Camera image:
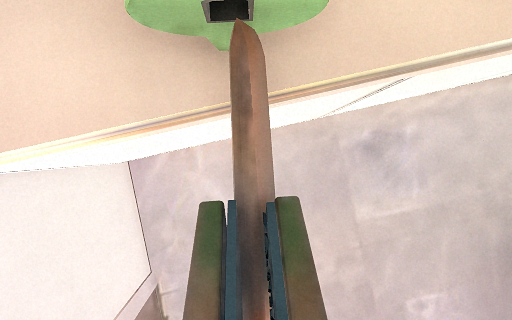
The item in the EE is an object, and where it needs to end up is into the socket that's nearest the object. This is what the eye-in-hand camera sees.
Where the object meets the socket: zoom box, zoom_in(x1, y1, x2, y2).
zoom_in(140, 0, 350, 210)
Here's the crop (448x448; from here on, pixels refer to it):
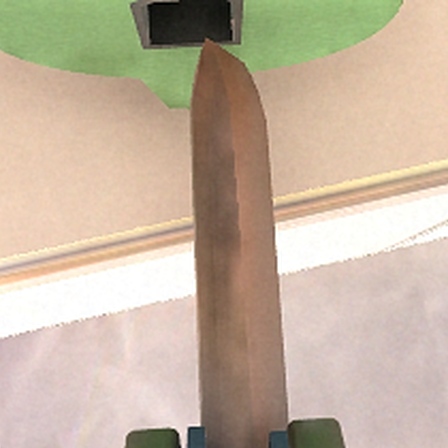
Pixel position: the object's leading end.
(224, 49)
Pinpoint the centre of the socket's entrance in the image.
(189, 23)
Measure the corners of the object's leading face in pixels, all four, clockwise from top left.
(197, 36), (208, 33), (249, 61), (239, 63)
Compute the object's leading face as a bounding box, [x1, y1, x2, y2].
[197, 33, 249, 63]
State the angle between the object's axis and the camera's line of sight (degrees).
72
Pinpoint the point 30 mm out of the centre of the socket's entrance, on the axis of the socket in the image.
(203, 269)
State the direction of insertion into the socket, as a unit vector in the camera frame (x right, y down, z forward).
[-0.06, -1.00, -0.02]
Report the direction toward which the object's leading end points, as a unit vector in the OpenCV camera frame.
[-0.05, -1.00, 0.02]
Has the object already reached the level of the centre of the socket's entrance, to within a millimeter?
no
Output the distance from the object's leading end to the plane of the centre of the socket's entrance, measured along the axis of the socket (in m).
0.0032
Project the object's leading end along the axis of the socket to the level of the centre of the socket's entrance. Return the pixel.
(223, 23)
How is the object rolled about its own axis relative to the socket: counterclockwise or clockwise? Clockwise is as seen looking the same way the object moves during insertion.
counterclockwise
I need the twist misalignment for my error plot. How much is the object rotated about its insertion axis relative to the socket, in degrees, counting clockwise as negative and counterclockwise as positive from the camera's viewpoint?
25°
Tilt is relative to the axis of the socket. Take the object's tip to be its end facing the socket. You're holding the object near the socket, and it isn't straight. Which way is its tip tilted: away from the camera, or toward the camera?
away
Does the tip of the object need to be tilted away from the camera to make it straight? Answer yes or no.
no
